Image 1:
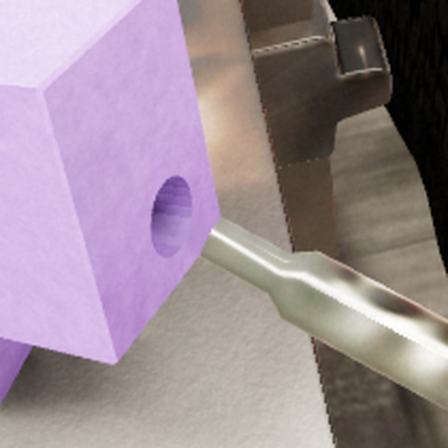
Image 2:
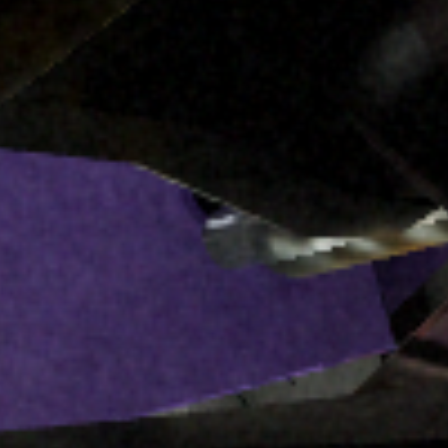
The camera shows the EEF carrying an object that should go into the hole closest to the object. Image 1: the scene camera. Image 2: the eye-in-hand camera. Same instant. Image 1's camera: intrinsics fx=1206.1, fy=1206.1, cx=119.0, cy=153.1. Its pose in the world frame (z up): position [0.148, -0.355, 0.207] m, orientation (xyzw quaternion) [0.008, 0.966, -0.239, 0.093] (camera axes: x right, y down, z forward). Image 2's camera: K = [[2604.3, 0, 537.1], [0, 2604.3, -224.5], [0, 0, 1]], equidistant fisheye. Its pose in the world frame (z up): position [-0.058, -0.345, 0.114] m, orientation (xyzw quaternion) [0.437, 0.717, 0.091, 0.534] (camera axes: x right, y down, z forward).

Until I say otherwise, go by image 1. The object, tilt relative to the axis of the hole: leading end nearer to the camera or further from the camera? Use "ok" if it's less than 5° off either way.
nearer

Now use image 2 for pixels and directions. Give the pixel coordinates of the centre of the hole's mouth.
(238, 179)

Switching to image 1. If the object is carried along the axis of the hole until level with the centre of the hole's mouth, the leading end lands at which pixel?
(152, 227)

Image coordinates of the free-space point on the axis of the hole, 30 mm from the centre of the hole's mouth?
(378, 250)

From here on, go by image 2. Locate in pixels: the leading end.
(233, 238)

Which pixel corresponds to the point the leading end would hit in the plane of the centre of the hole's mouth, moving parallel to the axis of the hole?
(234, 234)

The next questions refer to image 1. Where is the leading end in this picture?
(211, 237)

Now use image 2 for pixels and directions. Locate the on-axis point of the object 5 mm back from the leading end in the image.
(255, 231)

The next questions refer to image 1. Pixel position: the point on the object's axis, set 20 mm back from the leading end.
(348, 311)

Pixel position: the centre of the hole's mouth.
(171, 216)

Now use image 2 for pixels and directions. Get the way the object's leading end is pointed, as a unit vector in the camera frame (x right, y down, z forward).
[-0.51, 0.27, 0.81]

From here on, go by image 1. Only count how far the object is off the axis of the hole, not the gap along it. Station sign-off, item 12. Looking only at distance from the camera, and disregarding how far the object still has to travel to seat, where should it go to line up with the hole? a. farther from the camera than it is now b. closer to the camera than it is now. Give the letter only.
a

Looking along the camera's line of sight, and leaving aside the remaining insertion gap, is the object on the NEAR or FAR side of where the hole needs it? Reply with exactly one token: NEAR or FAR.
NEAR

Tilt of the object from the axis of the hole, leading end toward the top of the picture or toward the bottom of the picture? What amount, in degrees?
19° up

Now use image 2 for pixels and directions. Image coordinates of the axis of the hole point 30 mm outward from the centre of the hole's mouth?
(233, 183)

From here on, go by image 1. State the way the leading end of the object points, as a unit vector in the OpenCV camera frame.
[-0.86, -0.46, 0.22]
